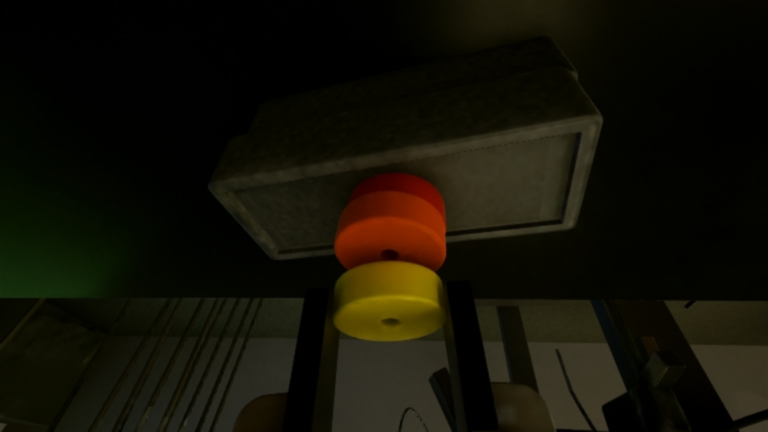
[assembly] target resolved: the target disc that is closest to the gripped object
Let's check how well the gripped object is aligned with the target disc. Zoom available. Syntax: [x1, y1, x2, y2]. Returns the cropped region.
[290, 160, 500, 370]
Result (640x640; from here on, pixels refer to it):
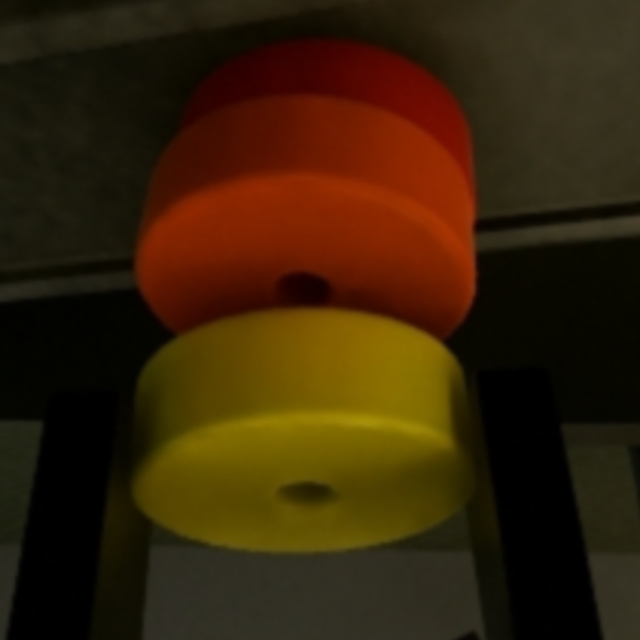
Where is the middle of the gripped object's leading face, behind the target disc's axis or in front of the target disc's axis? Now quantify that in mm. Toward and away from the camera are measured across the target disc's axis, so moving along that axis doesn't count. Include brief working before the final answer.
Leading end at (300, 388), target disc at (303, 294)
Gap along the axis ≈ 4.2 mm
Pushed straight on, it lands at (302, 354)
Its miss has a component of 59.6 px away from the viewer
Scale that way ≈ 5.38 px/mm
Offset = 59.6 / 5.38 = 11.1 mm
Final answer: 11.1 mm behind
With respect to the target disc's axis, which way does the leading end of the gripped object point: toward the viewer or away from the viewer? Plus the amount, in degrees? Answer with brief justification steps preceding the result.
If it were straight, the gripped object would be seen about 60° from end-on
It's seen about 63° from end-on
Its tail end leans 63 - 60 = 3° away from the viewer, so its leading end points toward the viewer
Final answer: 3° toward
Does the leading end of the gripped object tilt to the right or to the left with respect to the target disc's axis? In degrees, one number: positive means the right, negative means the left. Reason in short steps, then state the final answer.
Leading end at (300, 388)
10 mm back along its center line: (303, 481)
If it were straight, that would be at (294, 479)
The difference has a component of 8.5 px to the right
At about 10.23 px/mm, that's 8.5 / 10.23 = 0.8 mm
Its tail end leans asin(0.8 / 10) = 5° that way, so its leading end points to the left
Final answer: -5
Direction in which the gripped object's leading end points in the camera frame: [-0.02, -0.77, 0.64]
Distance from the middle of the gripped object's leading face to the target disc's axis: 11.1 mm
